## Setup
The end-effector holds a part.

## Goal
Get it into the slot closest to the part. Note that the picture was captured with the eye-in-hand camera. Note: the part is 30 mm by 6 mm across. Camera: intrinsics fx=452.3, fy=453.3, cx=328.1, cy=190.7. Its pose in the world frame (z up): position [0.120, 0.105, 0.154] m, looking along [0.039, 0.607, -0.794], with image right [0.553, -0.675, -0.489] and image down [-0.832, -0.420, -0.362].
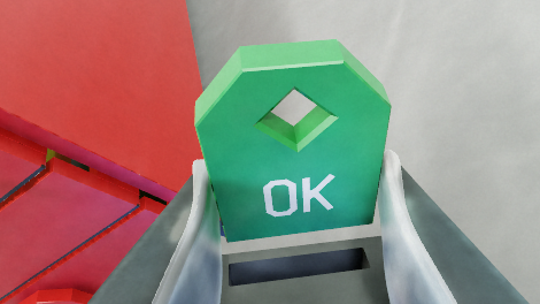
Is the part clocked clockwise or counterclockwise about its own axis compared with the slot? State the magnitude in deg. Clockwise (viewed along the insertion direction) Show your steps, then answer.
Across its leading end, its midline runs from [226, 231] to [369, 213]
Matched to the slot, that would run from [226, 232] to [369, 212]
So it's rolled about 1° clockwise
=> Clockwise, 1°
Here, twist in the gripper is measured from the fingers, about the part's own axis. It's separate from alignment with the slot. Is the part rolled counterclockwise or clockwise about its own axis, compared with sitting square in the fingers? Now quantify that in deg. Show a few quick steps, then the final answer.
Across its leading end, its midline runs from [226, 231] to [369, 213]
Square in the fingers, that would run from [226, 225] to [371, 218]
So it's rolled about 6° counterclockwise
=> Counterclockwise, 6°
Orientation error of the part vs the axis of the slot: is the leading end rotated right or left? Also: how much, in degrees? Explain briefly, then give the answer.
Leading end at [299, 222]
30 mm back along its center line: [293, 109]
If it were straight, that would be at [294, 83]
The difference has a component of 1.9 px left
At about 6.12 px/mm, that's 1.9 / 6.12 = 0.3 mm
Its back end leans asin(0.3 / 30) = 1° that way, so its leading end points right
=> Right, 1°
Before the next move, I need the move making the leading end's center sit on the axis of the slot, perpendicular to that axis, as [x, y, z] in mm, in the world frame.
[-0.3, 0.1, 0.2]
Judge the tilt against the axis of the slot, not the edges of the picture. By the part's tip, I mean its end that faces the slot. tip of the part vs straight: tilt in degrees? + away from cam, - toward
+16°
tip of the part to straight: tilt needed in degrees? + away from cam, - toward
-16°
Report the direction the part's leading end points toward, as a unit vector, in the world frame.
[-0.52, 0.21, -0.83]
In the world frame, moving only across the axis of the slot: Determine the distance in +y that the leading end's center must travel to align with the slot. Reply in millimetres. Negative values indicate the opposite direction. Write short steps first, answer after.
Move right ≈ -0.4 mm, along [0.58, -0.62, -0.53]
Move away from the camera ≈ -0.1 mm, along [0.46, 0.79, -0.41]
y: -0.4 × -0.62 + -0.1 × 0.79 = 0.2 mm
=> 0.2
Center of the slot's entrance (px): [299, 265]
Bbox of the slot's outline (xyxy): [228, 247, 371, 286]
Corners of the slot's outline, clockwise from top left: [228, 263], [363, 247], [371, 268], [228, 286]
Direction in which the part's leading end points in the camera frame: [-0.02, 0.64, 0.77]
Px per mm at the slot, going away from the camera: 3.1
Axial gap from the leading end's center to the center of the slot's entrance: 12.2 mm
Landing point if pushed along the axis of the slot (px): [301, 265]
